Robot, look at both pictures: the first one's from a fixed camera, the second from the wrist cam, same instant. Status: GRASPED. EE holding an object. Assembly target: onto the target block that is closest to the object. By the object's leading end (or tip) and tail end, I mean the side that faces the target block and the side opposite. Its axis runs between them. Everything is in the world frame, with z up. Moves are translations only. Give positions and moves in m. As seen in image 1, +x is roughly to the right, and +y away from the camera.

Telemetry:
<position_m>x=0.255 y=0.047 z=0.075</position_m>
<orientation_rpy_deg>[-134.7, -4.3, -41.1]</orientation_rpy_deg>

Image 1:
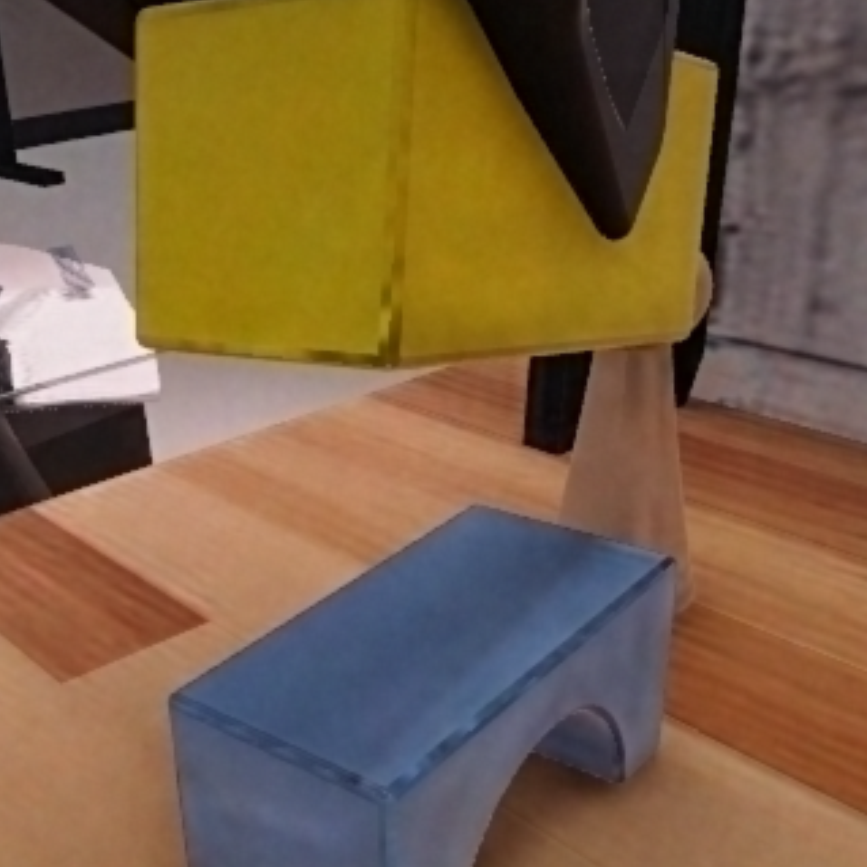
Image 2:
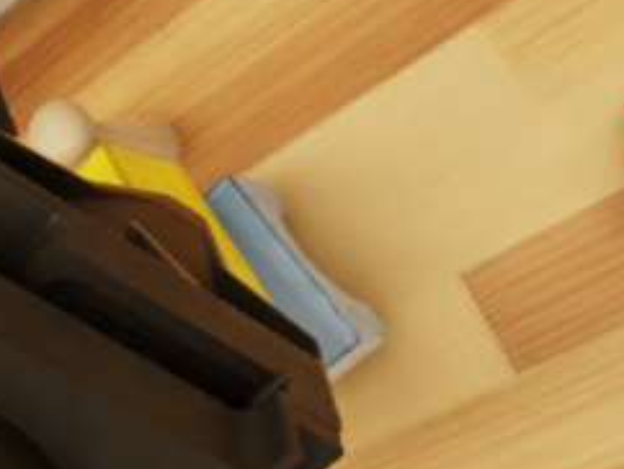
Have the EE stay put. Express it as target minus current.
x=0.000 y=0.000 z=0.000
